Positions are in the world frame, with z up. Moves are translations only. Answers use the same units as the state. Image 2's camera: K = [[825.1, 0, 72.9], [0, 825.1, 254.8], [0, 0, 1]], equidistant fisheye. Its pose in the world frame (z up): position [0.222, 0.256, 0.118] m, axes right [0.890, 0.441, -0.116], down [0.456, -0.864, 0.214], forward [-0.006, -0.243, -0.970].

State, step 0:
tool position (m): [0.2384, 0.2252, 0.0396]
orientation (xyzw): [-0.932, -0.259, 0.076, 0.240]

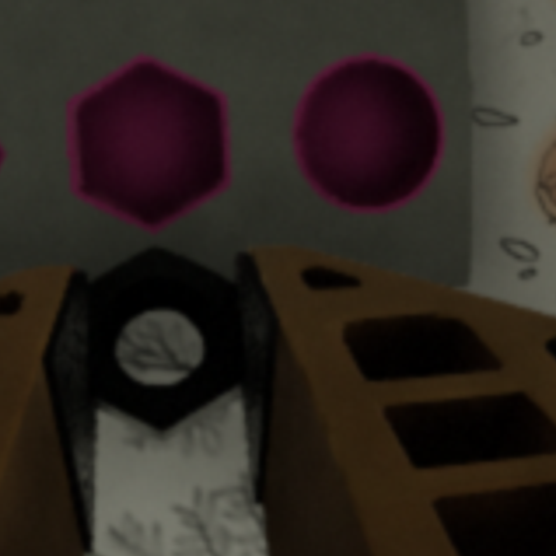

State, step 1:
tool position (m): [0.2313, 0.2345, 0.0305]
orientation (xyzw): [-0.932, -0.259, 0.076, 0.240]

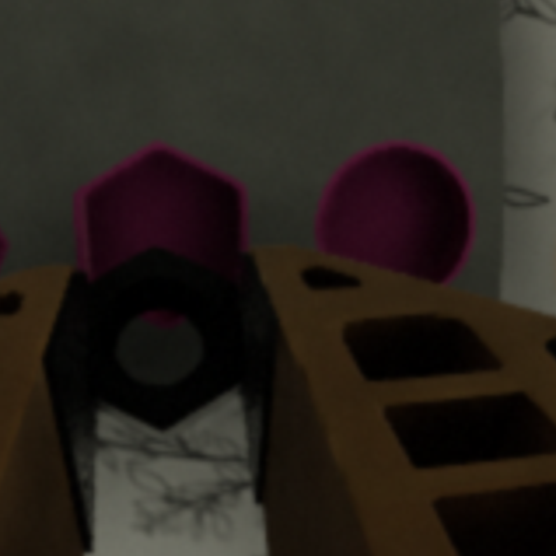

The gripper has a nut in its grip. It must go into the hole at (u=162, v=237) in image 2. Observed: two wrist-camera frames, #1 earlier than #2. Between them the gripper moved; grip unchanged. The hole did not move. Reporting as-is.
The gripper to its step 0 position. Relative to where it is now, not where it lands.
[0.0071, -0.0093, 0.0091]
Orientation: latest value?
[-0.932, -0.259, 0.076, 0.240]
